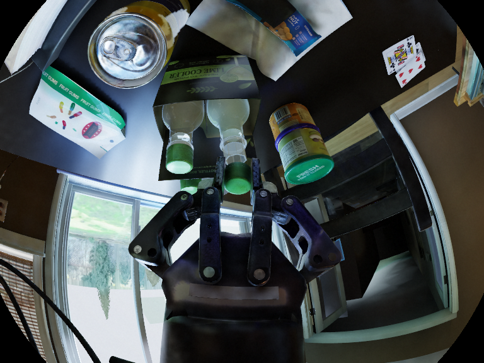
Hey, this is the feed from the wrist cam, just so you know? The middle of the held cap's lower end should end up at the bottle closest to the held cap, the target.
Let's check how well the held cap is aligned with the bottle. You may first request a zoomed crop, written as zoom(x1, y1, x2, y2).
zoom(170, 120, 270, 220)
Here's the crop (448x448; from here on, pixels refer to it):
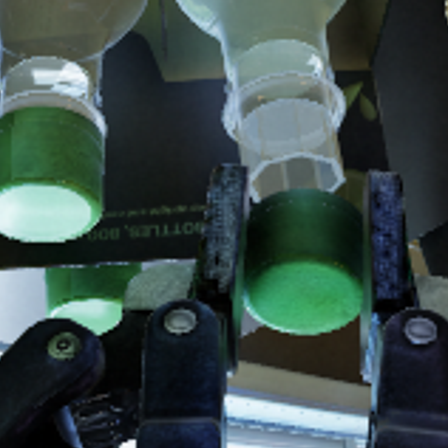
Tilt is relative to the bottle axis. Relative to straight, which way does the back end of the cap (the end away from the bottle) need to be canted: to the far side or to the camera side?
Far side
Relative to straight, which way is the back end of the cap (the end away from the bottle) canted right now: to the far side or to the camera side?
Camera side
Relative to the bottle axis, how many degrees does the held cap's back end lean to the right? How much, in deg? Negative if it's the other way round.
-8
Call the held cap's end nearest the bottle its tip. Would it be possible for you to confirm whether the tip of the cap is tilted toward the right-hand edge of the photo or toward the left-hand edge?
It is tilted toward the right-hand edge.
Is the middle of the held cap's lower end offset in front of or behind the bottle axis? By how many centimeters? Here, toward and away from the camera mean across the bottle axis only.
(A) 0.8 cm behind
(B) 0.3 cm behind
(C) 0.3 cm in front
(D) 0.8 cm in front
A
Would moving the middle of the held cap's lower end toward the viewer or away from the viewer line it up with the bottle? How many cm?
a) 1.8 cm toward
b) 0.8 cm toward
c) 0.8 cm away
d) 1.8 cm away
b
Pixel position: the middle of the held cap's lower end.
(305, 233)
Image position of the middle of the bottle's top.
(294, 181)
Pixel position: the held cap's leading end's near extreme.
(301, 187)
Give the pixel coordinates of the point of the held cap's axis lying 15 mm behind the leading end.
(303, 288)
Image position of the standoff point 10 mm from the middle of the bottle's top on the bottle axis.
(300, 223)
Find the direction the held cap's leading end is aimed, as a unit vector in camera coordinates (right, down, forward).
[0.01, -0.75, 0.66]
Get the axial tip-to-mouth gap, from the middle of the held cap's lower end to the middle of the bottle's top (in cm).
0.8 cm
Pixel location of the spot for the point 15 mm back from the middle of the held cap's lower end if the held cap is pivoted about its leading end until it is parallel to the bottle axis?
(315, 298)
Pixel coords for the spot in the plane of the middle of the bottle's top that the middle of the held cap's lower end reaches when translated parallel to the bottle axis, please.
(300, 202)
